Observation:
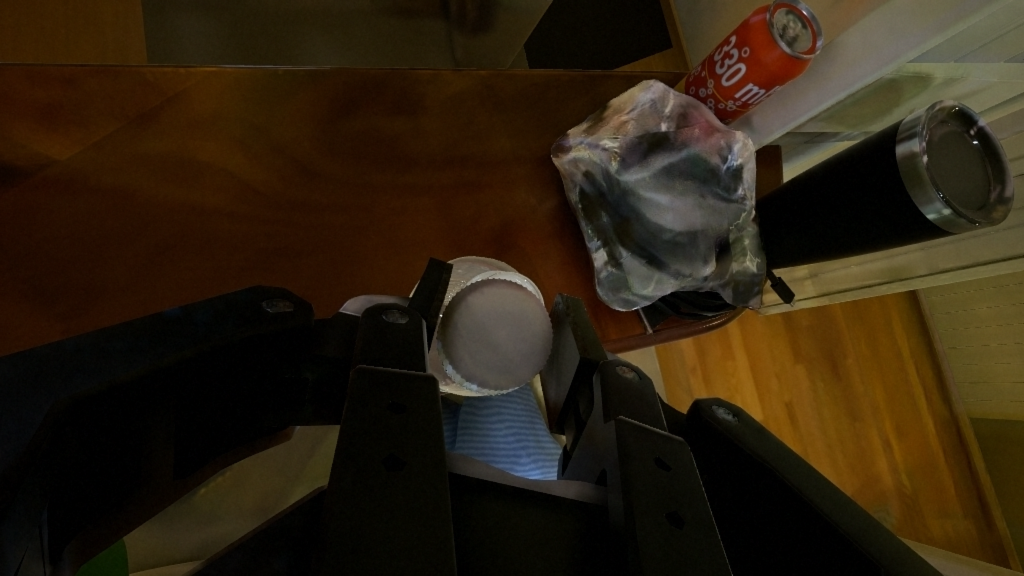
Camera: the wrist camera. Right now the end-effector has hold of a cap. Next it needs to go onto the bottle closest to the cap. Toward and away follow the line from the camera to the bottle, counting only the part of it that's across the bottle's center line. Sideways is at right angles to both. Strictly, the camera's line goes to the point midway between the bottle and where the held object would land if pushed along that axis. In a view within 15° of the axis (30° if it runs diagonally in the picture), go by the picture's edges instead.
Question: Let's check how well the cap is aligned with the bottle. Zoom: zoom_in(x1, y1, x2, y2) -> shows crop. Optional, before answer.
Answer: zoom_in(320, 190, 610, 480)
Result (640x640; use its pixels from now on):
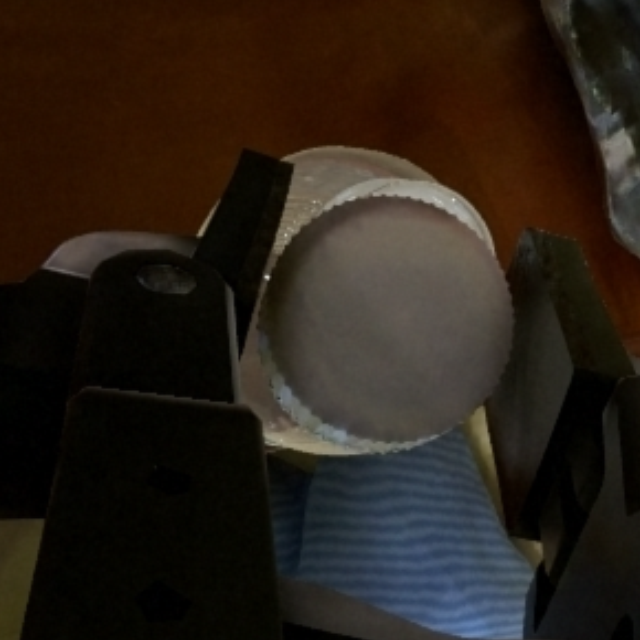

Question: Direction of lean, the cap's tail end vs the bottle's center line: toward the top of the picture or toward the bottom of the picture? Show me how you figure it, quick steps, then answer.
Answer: Leading end at (374, 334)
10 mm back along its center line: (386, 320)
If it were straight, that would be at (395, 328)
The difference has a component of 10.0 px toward the top of the picture
At about 8.36 px/mm, that's 10.0 / 8.36 = 1.2 mm
Its tail end leans asin(1.2 / 10) = 7° that way, so its leading end points toward the bottom of the picture
Answer: up

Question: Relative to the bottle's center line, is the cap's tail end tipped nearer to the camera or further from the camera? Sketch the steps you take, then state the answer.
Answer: If it were straight, the cap would be seen about 15° from end-on
It's seen about 13° from end-on
Its tail end leans 15 - 13 = 2° nearer to the camera, so its leading end points further from the camera
Answer: nearer

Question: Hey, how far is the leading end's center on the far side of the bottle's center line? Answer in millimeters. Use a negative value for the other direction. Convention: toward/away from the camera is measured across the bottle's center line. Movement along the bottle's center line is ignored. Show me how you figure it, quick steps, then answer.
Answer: Leading end at (374, 334), bottle at (420, 258)
Gap along the axis ≈ 17.8 mm
Pushed straight on, it lands at (345, 344)
Its miss has a component of 103.6 px nearer to the camera
Scale that way ≈ 6.42 px/mm
Offset = 103.6 / 6.42 = 16.1 mm
Answer: -16.1
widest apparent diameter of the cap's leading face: 234 px
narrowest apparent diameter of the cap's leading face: 228 px
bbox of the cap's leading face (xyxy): [255, 223, 488, 454]
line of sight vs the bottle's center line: 19°
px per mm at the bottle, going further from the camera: 6.2
